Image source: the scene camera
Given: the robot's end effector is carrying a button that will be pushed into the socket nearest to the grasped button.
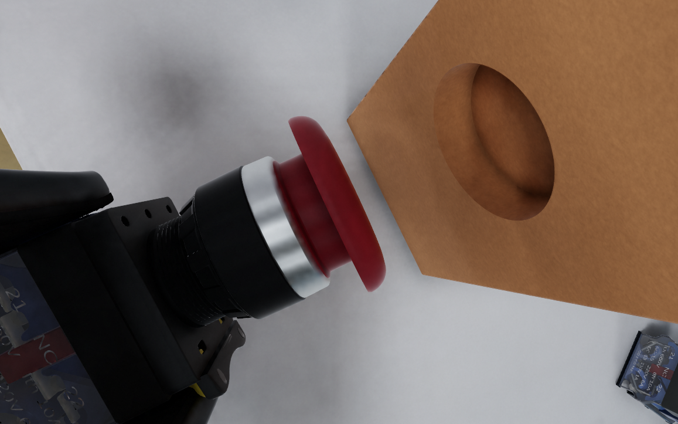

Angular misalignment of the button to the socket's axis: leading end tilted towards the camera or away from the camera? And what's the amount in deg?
towards, 13°
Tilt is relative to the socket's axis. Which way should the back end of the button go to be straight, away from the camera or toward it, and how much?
Toward the camera, 13 degrees.
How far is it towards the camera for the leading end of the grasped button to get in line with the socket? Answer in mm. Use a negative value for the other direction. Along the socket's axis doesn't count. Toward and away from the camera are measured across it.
-1
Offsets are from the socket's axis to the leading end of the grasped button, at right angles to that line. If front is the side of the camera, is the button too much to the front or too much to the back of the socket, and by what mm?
Too much to the front, 1 mm.
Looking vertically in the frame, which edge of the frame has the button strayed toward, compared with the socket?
The top edge
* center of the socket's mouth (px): [484, 146]
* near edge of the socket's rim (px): [540, 119]
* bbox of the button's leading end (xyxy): [318, 115, 392, 272]
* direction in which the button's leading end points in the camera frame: [0.90, -0.42, 0.10]
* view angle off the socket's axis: 55°
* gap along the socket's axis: 34 mm
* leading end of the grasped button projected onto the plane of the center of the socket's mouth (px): [481, 131]
